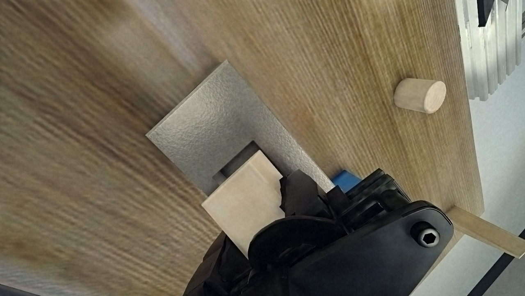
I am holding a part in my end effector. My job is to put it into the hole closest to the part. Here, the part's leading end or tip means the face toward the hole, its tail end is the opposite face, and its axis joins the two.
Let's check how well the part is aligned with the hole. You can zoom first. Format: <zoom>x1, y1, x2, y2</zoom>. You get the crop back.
<zoom>170, 30, 420, 280</zoom>
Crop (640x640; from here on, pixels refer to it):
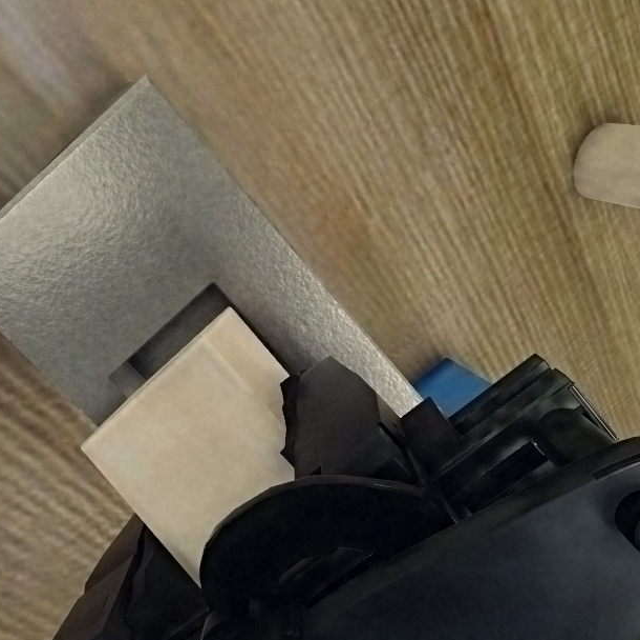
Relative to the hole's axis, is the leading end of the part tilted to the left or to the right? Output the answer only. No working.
Right
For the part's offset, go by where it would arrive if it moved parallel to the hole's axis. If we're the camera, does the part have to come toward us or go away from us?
toward us
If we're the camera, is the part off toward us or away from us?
away from us
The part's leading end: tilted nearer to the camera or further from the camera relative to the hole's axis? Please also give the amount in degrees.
7.5 degrees further
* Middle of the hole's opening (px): [255, 431]
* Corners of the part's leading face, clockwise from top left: [128, 393], [230, 305], [424, 532], [314, 610]
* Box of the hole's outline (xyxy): [104, 280, 396, 565]
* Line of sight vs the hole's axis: 25.4 degrees
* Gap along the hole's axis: 7 mm
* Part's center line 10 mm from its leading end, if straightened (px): [278, 486]
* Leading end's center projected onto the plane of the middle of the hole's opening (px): [270, 446]
